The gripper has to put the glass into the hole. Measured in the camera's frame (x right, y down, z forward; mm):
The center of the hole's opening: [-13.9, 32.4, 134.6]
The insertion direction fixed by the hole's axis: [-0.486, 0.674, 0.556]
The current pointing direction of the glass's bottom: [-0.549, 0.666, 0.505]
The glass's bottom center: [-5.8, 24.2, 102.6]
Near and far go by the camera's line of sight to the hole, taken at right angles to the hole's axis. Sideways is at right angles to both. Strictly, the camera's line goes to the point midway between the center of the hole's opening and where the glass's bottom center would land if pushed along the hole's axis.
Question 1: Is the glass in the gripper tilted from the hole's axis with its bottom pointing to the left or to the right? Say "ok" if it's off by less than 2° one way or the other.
Left
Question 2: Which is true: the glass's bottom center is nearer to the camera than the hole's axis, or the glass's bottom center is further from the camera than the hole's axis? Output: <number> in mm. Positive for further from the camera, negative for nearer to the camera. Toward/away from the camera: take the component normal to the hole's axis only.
-20
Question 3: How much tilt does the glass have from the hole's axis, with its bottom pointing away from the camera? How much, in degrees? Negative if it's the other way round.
-3.7
